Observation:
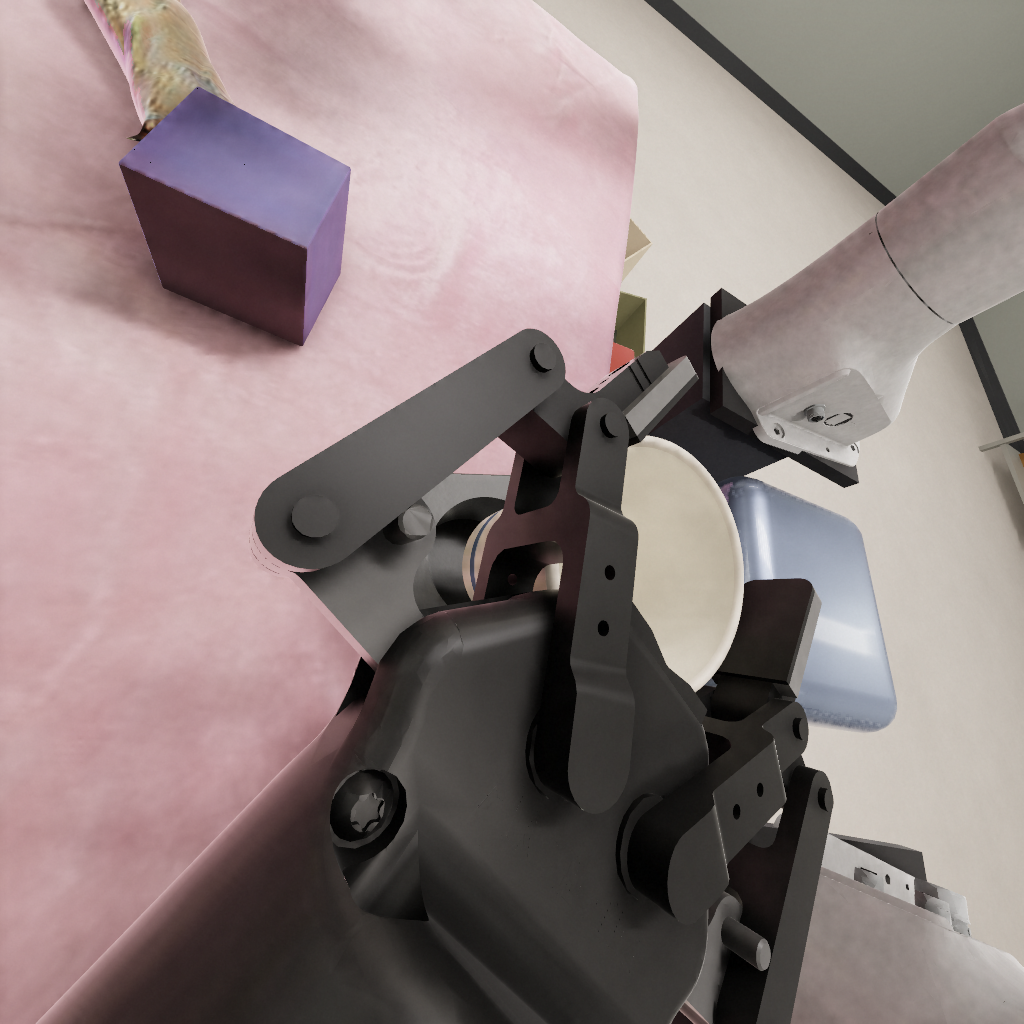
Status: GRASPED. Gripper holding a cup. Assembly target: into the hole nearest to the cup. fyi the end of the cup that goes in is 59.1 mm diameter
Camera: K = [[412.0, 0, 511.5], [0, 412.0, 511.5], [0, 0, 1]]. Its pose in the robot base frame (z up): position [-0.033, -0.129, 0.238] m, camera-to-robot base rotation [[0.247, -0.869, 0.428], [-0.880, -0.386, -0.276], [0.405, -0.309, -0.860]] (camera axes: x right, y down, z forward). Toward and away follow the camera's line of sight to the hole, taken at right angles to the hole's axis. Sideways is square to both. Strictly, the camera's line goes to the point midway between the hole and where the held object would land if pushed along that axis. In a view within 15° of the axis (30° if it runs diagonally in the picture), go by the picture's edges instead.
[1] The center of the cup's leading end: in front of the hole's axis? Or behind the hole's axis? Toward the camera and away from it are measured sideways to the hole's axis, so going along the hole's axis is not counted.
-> behind

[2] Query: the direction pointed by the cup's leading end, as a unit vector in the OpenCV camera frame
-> [-0.47, 0.12, 0.87]

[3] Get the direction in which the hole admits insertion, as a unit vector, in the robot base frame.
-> [0.00, 0.00, -1.00]

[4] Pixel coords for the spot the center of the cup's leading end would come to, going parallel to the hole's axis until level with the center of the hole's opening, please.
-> (505, 571)

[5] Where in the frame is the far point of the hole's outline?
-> (542, 533)

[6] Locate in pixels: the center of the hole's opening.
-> (493, 558)

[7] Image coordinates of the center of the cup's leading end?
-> (515, 566)

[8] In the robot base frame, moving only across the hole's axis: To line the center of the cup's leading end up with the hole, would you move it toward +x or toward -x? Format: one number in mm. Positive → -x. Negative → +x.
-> -3.8

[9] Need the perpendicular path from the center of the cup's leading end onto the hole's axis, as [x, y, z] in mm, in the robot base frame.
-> [3.8, 7.5, 0.0]

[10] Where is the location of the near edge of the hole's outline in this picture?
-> (435, 587)

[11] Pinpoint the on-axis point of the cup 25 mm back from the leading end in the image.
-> (545, 566)

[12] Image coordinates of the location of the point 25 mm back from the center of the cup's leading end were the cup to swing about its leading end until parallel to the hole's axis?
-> (541, 554)
